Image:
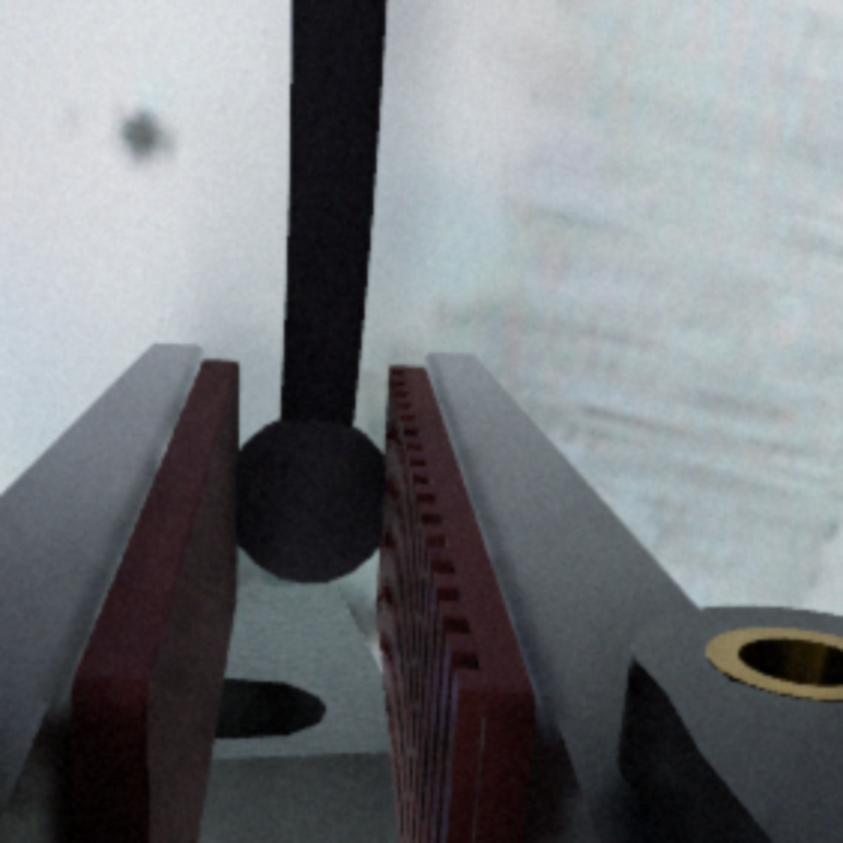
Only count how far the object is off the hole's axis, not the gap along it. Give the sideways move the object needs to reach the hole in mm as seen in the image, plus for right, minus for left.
-7 mm
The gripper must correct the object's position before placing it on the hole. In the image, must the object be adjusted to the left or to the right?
To the left
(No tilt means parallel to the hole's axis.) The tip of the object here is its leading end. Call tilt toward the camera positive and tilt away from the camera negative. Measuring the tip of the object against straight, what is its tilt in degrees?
+2°
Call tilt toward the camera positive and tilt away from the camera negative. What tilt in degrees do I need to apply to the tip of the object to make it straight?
-2°
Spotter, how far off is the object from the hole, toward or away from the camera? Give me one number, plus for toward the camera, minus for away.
+6 mm
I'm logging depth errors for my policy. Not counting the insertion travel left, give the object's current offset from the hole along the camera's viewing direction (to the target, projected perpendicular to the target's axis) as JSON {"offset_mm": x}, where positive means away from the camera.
{"offset_mm": -6}
